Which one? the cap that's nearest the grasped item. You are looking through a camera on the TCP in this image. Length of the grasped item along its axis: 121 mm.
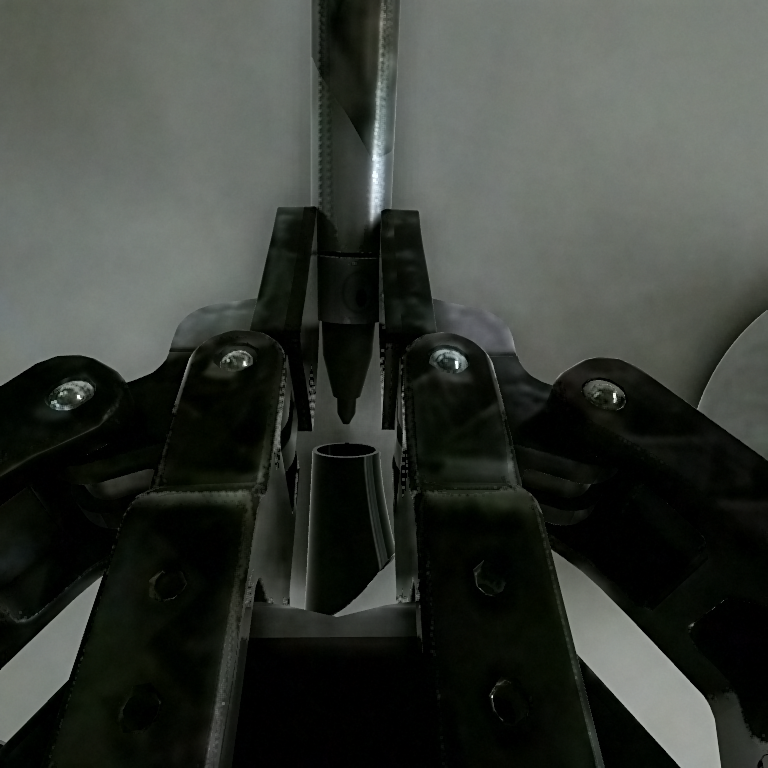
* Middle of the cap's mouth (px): (346, 449)
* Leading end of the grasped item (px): (346, 424)
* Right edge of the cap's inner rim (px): (375, 449)
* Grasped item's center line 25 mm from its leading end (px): (348, 310)
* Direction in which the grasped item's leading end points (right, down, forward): [-0.04, 0.95, 0.31]
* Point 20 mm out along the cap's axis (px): (346, 363)
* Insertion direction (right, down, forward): [-0.01, 1.00, 0.10]
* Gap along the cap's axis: 7.3 mm
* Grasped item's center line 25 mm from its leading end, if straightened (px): (346, 308)
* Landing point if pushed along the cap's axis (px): (345, 457)

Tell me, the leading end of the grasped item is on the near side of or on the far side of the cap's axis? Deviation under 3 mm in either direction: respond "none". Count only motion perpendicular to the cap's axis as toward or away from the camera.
Near side

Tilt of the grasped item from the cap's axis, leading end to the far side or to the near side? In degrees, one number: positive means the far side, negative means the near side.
13

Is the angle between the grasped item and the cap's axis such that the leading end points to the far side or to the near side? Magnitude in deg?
Far side, 13 deg
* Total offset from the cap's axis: 7.5 mm
